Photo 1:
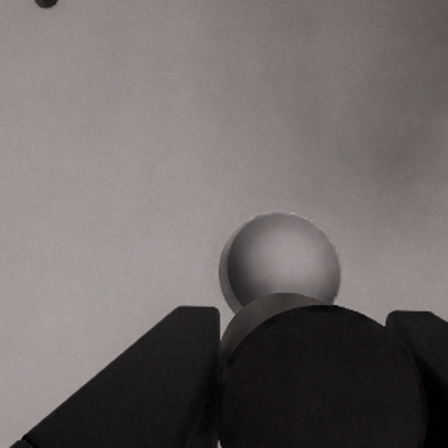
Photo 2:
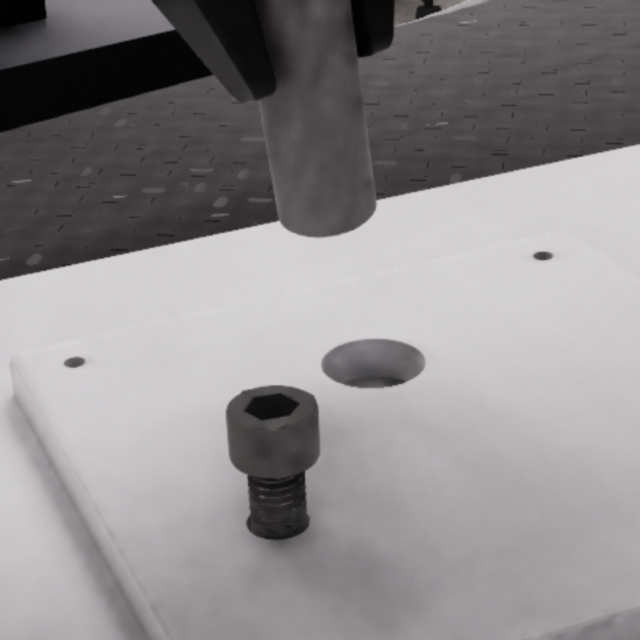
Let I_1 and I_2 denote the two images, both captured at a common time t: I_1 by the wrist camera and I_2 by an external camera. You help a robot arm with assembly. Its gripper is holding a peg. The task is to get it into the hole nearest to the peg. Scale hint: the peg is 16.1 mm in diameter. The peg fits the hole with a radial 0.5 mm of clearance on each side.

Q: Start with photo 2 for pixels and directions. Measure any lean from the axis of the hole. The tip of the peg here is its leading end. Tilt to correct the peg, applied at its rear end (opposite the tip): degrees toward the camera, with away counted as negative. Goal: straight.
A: -9°

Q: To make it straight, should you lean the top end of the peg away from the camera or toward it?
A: away

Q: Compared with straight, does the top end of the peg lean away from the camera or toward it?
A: toward

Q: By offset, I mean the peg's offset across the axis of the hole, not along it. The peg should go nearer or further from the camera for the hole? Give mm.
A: Nearer, 5.3 mm.

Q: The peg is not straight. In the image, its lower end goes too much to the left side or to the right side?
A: right

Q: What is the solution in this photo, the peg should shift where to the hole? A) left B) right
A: B

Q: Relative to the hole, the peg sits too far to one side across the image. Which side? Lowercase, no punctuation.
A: left

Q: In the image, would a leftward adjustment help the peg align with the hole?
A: No
